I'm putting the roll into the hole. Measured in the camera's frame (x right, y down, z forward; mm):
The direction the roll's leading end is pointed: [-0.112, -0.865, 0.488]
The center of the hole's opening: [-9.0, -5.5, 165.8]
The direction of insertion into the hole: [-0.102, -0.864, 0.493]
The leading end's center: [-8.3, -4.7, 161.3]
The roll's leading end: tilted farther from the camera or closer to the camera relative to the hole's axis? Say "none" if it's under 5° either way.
none
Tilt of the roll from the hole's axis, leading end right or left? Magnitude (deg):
left, 0.6°
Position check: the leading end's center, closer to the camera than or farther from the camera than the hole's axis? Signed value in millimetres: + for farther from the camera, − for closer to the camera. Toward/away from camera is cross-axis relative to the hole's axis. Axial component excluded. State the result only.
-3.5
